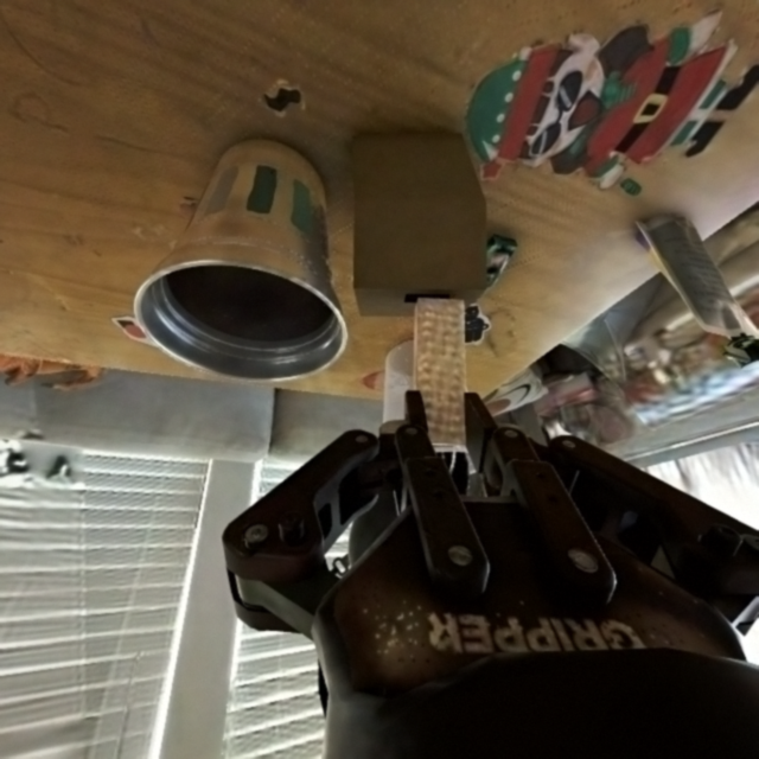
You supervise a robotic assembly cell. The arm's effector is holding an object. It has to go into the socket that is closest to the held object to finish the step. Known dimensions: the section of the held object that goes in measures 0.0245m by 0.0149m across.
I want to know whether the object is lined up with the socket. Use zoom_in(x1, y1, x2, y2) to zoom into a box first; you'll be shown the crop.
zoom_in(310, 270, 560, 520)
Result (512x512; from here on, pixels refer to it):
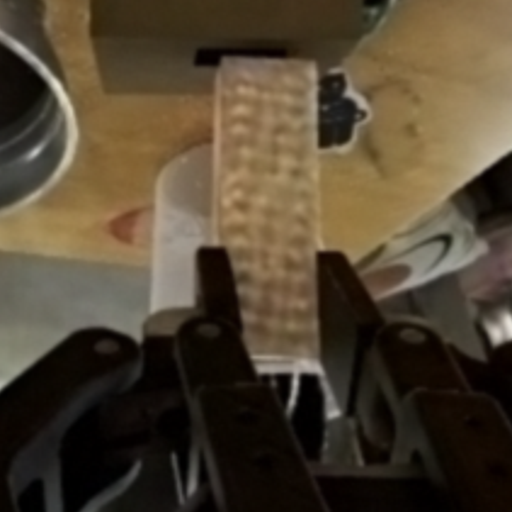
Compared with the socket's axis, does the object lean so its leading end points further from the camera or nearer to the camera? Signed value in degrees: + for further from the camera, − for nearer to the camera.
10
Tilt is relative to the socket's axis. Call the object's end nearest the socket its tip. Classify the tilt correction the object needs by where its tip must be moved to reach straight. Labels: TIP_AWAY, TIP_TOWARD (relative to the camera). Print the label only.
TIP_TOWARD
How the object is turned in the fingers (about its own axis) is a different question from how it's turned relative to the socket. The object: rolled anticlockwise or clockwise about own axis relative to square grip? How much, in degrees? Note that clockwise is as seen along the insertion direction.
1° clockwise
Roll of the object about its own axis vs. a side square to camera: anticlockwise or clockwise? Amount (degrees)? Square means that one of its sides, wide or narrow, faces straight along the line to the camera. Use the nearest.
11° clockwise
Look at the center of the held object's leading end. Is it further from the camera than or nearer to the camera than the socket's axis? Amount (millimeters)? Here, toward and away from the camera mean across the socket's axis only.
Can't tell exactly from this view: somewhere between 5.0 mm nearer and 5.0 mm further. A closer look or another angle would help.
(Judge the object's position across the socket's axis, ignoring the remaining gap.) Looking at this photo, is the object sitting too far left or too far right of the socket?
It's sitting too far right.
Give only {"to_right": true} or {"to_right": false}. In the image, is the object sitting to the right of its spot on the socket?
{"to_right": true}
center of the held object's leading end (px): [263, 69]
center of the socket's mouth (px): [244, 58]
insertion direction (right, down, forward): [0.01, -1.00, 0.05]
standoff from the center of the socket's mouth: 4.2 mm
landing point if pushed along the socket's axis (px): [263, 54]
